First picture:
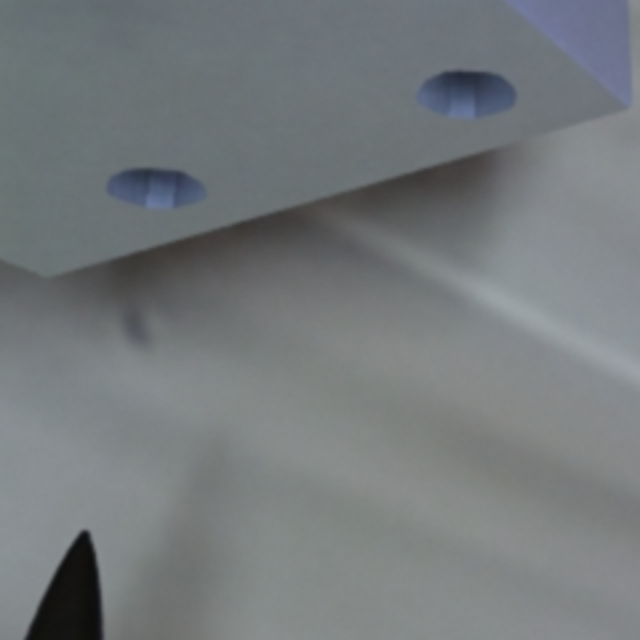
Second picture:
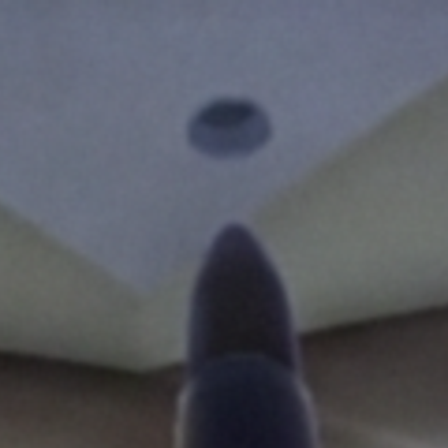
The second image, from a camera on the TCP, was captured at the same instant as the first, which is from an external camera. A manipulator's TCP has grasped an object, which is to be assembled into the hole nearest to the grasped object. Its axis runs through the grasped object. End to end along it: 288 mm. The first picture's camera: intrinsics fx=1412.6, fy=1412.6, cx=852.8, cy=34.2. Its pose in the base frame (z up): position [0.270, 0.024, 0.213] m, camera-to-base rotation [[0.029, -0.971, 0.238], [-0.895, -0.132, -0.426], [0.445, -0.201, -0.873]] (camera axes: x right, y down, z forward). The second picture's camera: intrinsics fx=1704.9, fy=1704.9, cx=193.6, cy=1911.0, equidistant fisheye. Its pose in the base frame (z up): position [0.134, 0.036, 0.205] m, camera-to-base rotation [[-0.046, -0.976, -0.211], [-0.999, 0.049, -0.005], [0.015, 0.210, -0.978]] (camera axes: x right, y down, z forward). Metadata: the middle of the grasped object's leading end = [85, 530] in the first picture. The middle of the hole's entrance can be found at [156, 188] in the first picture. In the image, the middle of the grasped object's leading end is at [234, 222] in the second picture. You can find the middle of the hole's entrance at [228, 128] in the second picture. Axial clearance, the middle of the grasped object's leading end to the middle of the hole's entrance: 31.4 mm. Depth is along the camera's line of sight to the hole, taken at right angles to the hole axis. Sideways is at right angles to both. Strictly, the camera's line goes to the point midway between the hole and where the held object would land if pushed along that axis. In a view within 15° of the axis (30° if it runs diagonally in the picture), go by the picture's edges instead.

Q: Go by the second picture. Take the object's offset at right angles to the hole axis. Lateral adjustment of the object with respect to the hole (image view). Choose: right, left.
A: Right
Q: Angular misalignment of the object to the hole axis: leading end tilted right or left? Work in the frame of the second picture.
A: Right
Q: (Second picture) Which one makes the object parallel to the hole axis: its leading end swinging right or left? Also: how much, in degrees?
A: Left, 2°
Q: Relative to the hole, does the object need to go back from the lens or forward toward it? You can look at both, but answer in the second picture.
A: Back from the lens, 3 mm.
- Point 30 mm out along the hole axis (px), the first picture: [107, 521]
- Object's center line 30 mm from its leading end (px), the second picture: [243, 370]
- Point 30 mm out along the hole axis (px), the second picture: [249, 240]
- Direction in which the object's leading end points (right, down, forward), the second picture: [-0.01, -0.99, 0.14]
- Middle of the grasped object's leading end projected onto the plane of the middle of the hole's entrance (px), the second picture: [214, 107]
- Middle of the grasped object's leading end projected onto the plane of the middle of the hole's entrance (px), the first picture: [140, 174]
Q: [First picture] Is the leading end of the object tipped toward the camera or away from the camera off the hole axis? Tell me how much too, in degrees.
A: Away, 1°
